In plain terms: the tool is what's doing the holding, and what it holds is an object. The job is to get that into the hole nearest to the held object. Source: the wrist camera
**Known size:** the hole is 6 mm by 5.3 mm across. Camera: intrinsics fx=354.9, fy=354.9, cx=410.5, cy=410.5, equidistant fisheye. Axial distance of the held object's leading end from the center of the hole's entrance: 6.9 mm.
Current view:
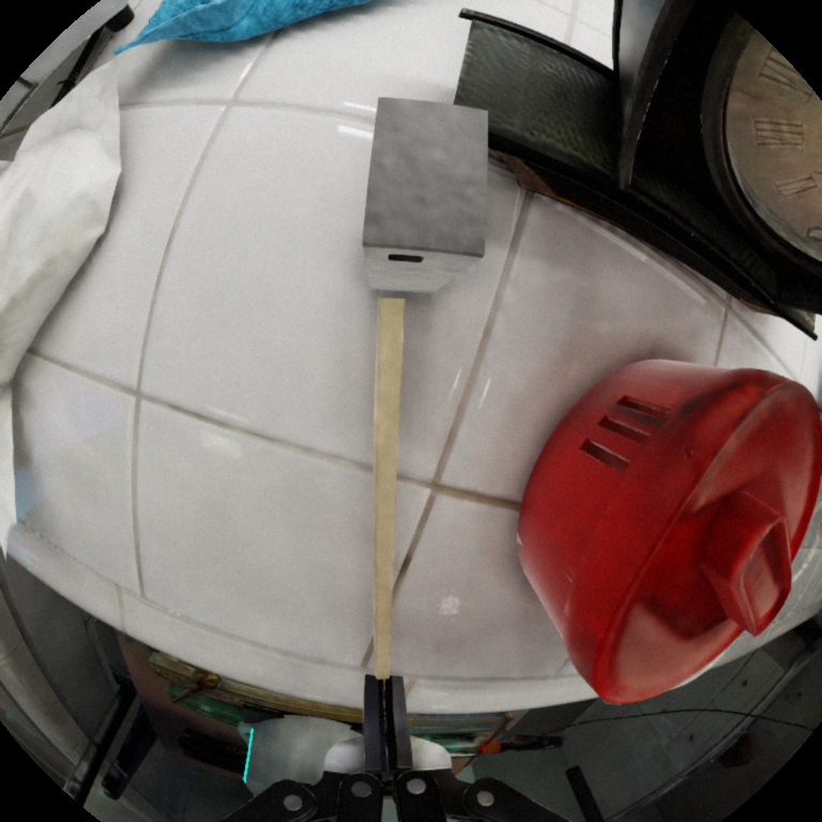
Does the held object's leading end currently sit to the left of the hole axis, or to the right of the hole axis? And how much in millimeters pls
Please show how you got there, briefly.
Leading end at [391, 298], hole at [405, 258]
Gap along the axis ≈ 6.9 mm
Pushed straight in, it lands at [394, 260]
Its miss has a component of 11.4 px to the left
Scale that way ≈ 5.75 px/mm
Offset = 11.4 / 5.75 = 2.0 mm
Answer: 2.0 mm left

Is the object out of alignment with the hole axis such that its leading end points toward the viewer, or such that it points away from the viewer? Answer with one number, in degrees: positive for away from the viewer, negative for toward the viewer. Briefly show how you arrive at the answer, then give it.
If it were straight, the object would be seen about 84° from end-on
It's seen about 91° from end-on
Its tail end leans 91 - 84 = 7° away from the viewer, so its leading end points toward the viewer
Answer: -7

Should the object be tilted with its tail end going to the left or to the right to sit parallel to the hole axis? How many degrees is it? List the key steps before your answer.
Leading end at [391, 298]
50 mm back along its center line: [383, 531]
If it were straight, that would be at [378, 547]
The difference has a component of 3.7 px to the right
At about 4.58 px/mm, that's 3.7 / 4.58 = 0.8 mm
Its tail end leans asin(0.8 / 50) = 1° that way, so its leading end points to the left
Answer: 1° left

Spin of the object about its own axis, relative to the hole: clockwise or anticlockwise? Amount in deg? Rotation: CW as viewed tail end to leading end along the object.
10° clockwise
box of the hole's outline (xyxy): [387, 253, 425, 262]
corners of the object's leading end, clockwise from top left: [377, 297], [401, 298], [406, 299], [381, 298]
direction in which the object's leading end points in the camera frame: [0.06, -0.94, -0.33]
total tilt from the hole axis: 7°
